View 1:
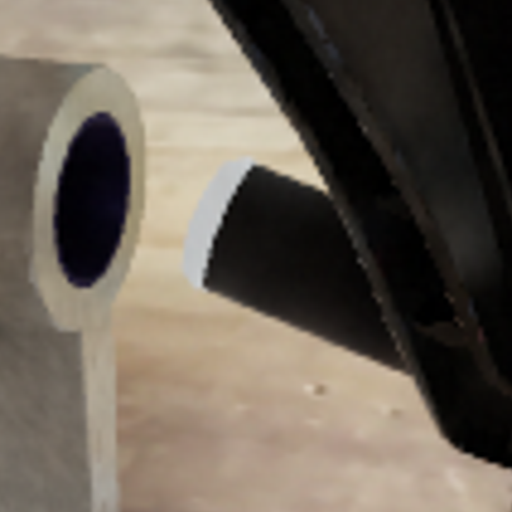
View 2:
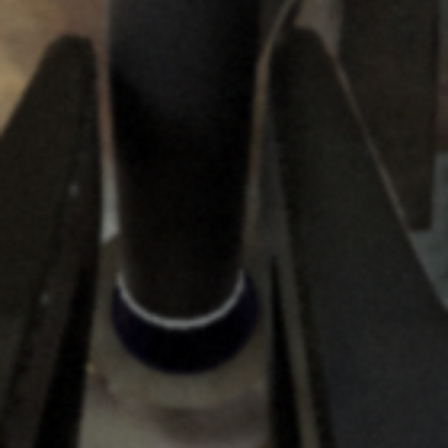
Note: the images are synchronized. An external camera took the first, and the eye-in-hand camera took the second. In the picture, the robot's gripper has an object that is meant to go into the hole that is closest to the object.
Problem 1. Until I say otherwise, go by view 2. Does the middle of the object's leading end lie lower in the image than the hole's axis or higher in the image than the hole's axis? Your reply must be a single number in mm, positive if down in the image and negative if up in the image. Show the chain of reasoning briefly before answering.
Leading end at (180, 288), hole at (184, 307)
Gap along the axis ≈ 11.3 mm
Pushed straight in, it lands at (186, 311)
Its miss has a component of 4.5 px down in the image
Scale that way ≈ 7.84 px/mm
Offset = 4.5 / 7.84 = 0.6 mm
=> 0.6

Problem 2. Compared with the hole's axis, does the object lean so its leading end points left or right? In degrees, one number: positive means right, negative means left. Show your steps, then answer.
Leading end at (180, 288)
30 mm back along its center line: (182, 121)
If it were straight, that would be at (158, 202)
The difference has a component of 22.9 px right
At about 11.32 px/mm, that's 22.9 / 11.32 = 2.0 mm
Its tail end leans asin(2.0 / 30) = 4° that way, so its leading end points left
=> -4

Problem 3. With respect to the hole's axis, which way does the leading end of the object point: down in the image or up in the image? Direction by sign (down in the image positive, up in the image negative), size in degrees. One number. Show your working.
Leading end at (180, 288)
30 mm back along its center line: (182, 121)
If it were straight, that would be at (158, 202)
The difference has a component of 85.5 px up in the image
At about 10.18 px/mm, that's 85.5 / 10.18 = 8.4 mm
Its tail end leans asin(8.4 / 30) = 16° that way, so its leading end points down in the image
=> 16
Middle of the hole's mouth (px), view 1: (93, 201)
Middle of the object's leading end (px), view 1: (198, 213)
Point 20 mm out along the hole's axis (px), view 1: (285, 227)
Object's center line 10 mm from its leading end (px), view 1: (294, 253)
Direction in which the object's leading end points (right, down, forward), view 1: [-0.89, -0.40, 0.21]
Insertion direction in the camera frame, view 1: [-0.90, -0.18, 0.40]
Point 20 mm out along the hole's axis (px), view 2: (172, 262)
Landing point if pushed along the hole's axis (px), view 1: (91, 198)
